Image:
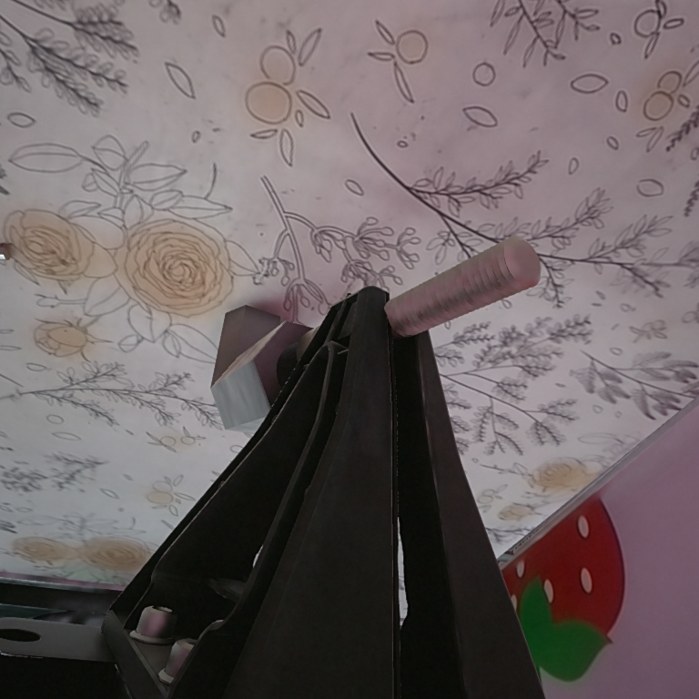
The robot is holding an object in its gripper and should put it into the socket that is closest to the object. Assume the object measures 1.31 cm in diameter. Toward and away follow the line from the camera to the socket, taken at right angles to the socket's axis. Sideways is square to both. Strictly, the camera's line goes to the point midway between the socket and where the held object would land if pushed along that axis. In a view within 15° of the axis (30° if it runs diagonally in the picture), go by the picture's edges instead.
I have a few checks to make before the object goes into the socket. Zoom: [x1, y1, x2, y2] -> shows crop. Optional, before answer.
[230, 230, 500, 500]
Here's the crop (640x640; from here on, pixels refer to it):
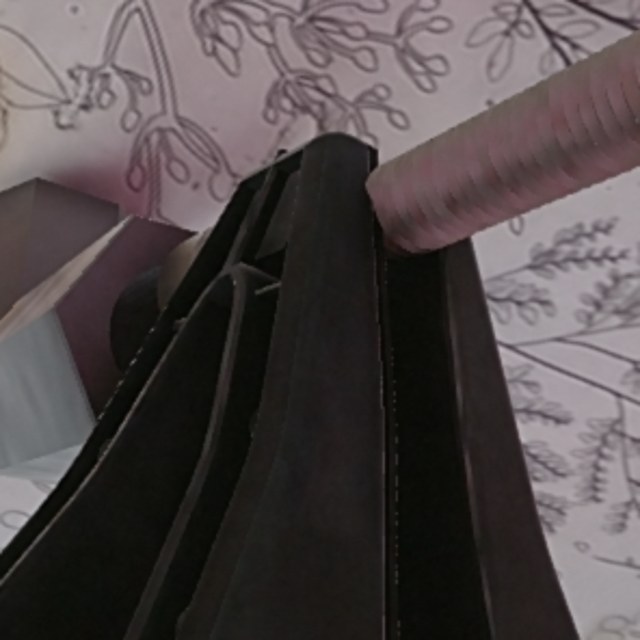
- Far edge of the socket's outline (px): (238, 307)
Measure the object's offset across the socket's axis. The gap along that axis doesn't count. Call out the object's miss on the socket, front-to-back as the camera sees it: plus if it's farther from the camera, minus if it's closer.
+4 mm
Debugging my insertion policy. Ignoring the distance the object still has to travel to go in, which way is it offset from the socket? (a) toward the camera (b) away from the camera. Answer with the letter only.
b
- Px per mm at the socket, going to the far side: 8.8
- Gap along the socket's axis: 1 mm
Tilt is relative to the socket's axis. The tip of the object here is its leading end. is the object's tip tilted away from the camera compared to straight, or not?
no
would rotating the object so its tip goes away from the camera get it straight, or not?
yes
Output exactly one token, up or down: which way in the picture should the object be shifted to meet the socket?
down
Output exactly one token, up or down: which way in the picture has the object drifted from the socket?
up
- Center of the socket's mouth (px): (179, 336)
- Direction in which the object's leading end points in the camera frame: [-0.54, 0.24, 0.81]
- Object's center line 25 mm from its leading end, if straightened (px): (327, 240)
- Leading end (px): (209, 299)
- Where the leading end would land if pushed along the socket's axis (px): (205, 301)
